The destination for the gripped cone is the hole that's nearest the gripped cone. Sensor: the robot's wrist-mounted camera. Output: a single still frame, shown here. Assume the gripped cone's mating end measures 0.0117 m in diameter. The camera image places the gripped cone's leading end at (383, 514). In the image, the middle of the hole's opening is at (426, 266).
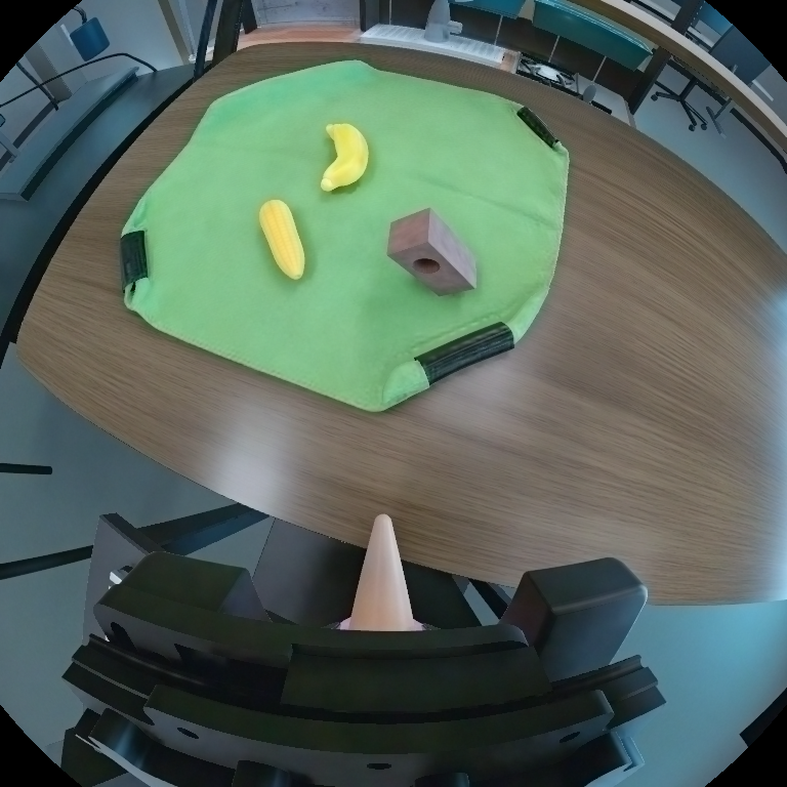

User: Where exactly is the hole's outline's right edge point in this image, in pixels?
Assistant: (440, 267)

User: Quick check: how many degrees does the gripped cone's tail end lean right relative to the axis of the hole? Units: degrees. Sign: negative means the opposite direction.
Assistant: 4

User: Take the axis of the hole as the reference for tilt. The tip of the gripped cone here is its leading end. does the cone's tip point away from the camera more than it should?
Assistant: no

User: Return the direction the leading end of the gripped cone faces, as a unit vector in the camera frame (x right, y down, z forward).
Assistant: [0.02, -1.00, 0.09]

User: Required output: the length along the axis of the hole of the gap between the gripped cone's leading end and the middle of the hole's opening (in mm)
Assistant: 104.4 mm

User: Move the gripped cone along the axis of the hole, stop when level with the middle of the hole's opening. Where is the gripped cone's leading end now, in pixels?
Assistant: (407, 263)
